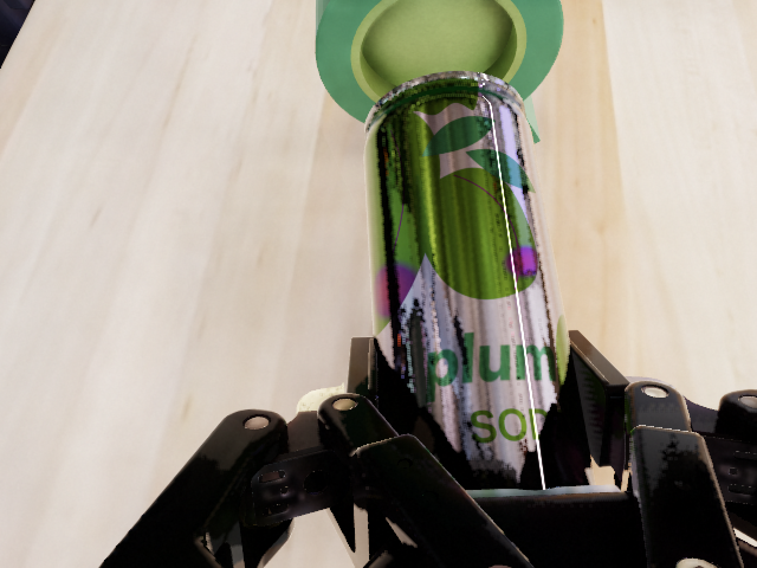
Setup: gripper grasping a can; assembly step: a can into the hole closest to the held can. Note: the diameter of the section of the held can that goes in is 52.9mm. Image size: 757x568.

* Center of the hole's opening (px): [437, 57]
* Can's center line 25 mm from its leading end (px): [451, 193]
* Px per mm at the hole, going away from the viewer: 2.2
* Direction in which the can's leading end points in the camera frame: [-0.06, -0.93, 0.36]
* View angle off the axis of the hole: 43°
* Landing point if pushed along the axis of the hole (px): [435, 56]
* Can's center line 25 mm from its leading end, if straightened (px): [450, 190]
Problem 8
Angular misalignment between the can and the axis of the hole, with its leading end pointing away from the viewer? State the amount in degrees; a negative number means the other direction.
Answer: -5
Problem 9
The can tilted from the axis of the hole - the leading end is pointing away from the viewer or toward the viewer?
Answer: Toward
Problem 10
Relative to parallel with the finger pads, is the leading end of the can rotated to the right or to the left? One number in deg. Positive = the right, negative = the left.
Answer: -1
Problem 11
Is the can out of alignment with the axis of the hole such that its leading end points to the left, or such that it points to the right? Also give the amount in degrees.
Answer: 0°
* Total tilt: 5°
